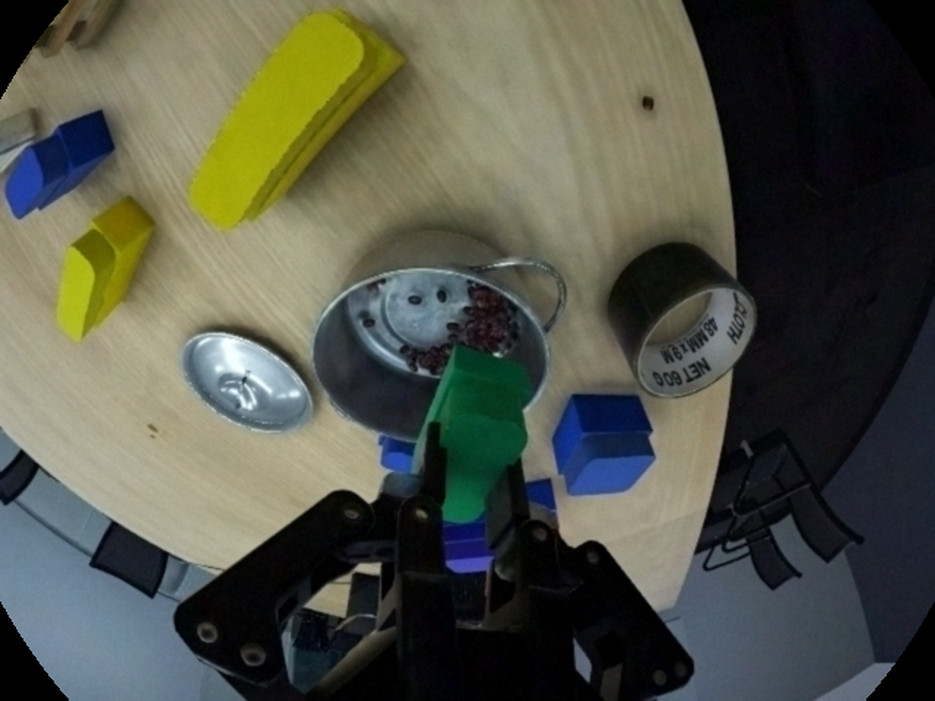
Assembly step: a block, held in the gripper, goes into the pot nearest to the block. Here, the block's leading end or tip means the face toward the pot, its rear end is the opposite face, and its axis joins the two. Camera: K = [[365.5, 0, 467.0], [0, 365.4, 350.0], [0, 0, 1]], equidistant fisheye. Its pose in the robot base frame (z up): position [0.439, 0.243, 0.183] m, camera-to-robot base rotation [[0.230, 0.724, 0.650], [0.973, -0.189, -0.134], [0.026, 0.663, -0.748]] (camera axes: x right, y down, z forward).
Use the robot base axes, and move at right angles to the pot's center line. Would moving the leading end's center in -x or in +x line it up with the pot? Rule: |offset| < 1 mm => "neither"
-x

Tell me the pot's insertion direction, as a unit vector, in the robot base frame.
[0.00, 0.00, -1.00]

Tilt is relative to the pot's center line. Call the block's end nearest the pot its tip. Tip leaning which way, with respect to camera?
Away from the camera.

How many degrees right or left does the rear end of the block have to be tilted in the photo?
2° right.

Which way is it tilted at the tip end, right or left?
right

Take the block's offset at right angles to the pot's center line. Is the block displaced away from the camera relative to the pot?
No

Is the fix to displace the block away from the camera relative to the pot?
Yes

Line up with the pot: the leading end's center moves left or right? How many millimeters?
17.5 mm left

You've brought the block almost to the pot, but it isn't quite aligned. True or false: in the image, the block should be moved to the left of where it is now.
True

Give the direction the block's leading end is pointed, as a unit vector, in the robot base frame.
[0.22, -0.03, -0.98]

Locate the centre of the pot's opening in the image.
[429, 376]

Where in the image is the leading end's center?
[465, 412]

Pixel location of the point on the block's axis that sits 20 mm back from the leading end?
[465, 443]

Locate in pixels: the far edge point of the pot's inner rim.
[431, 442]

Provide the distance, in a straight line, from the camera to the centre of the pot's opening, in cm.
18.1 cm

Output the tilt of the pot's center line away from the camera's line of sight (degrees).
46

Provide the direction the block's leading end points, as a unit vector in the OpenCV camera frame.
[-0.01, -0.48, 0.87]

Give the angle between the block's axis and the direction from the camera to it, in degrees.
39

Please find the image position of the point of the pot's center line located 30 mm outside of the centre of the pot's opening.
[425, 425]

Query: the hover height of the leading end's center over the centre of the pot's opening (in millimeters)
23.4

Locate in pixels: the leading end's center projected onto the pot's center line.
[426, 414]

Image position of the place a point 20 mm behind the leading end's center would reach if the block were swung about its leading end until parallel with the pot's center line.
[466, 449]

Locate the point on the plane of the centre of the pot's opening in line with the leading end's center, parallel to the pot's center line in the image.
[464, 375]
